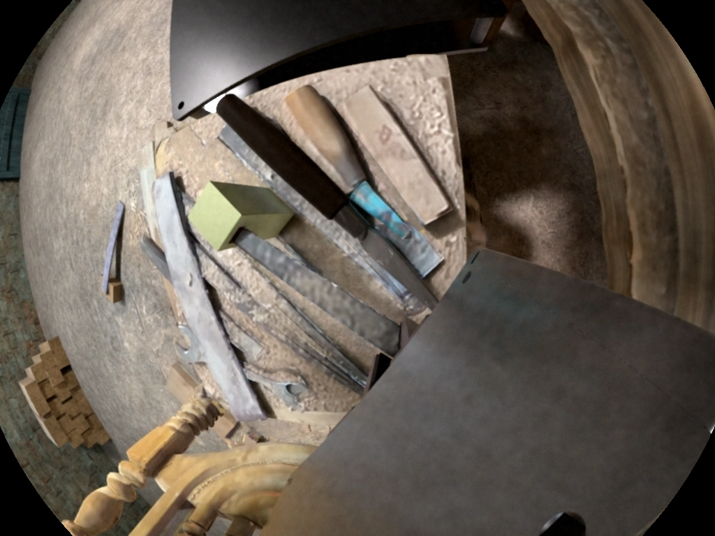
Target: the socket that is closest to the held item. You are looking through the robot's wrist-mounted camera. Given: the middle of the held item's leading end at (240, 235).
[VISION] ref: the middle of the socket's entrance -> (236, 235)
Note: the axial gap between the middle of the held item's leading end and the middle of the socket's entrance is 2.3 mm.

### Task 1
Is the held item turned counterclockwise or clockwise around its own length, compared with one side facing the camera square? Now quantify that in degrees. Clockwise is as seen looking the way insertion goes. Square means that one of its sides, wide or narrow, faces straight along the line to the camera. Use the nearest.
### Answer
counterclockwise, 9 degrees

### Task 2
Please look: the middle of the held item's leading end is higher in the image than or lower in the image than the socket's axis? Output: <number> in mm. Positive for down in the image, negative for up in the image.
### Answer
-1.6

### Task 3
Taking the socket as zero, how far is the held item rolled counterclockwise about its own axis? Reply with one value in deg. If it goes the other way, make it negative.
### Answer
-14

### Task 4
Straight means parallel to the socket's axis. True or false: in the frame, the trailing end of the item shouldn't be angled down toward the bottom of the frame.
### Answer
False

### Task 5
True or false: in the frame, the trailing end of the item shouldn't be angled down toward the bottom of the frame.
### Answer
False

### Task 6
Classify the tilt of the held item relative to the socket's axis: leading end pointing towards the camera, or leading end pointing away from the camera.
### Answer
away

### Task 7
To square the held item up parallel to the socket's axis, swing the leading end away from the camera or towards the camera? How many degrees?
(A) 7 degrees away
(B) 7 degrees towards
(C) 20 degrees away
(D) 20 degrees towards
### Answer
B

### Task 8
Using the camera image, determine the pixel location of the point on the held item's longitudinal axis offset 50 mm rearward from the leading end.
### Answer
(295, 273)

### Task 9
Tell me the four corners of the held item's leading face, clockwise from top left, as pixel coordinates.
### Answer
(242, 226), (247, 228), (238, 244), (233, 242)

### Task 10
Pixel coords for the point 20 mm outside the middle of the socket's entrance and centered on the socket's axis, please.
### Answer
(254, 254)

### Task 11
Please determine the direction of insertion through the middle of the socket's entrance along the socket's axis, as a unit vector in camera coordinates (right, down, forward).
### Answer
[-0.72, -0.69, -0.03]

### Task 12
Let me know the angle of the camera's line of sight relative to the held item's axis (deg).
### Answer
62 degrees

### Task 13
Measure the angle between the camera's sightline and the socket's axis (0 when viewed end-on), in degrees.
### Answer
69 degrees

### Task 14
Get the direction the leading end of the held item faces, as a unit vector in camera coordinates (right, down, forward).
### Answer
[-0.84, -0.54, 0.05]

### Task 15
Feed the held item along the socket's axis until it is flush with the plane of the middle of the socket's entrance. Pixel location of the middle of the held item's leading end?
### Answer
(238, 233)

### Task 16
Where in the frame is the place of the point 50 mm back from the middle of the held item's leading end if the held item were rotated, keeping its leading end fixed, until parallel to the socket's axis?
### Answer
(288, 284)
